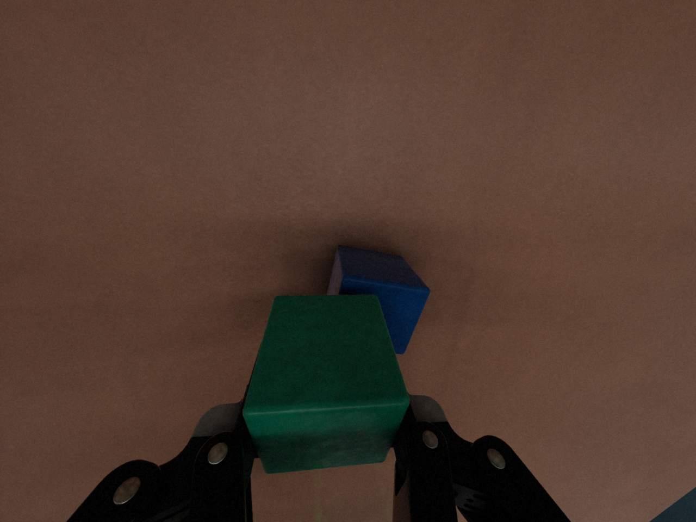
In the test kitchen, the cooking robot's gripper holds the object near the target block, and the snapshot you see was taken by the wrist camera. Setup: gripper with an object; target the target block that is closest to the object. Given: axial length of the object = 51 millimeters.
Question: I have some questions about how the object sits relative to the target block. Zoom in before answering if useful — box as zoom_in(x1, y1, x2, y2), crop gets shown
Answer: zoom_in(130, 202, 450, 522)
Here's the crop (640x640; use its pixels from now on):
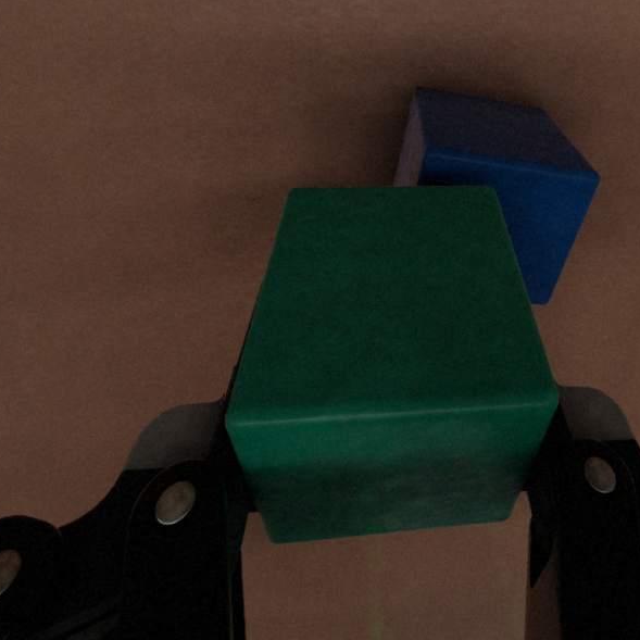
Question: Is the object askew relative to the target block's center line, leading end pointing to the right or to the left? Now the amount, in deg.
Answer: right, 1 deg
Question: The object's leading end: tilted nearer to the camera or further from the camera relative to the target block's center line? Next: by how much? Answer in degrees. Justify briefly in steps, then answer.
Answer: If it were straight, the object would be seen about 40° from end-on
It's seen about 49° from end-on
Its tail end leans 49 - 40 = 9° further from the camera, so its leading end points nearer to the camera
So: nearer, 9 deg
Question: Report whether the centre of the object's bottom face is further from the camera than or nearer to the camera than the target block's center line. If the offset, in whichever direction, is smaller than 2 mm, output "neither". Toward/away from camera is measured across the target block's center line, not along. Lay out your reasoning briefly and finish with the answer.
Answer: Leading end at (392, 253), target block at (494, 237)
Gap along the axis ≈ 4.2 mm
Pushed straight on, it lands at (392, 242)
Its miss has a component of 13.7 px nearer to the camera
Scale that way ≈ 2.84 px/mm
Offset = 13.7 / 2.84 = 4.8 mm
So: nearer
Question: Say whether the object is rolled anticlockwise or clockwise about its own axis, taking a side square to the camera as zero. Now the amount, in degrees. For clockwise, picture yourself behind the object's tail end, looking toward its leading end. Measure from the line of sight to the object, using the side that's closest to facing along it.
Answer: clockwise, 2 deg
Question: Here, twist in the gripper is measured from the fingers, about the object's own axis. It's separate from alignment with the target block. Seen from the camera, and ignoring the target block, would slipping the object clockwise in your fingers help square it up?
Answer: Yes
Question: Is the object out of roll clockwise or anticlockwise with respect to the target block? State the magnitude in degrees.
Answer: anticlockwise, 10 deg
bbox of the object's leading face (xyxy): [288, 181, 494, 313]
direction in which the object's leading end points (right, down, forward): [-0.09, -0.53, 0.84]
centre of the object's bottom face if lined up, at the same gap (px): (498, 247)
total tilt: 9 deg
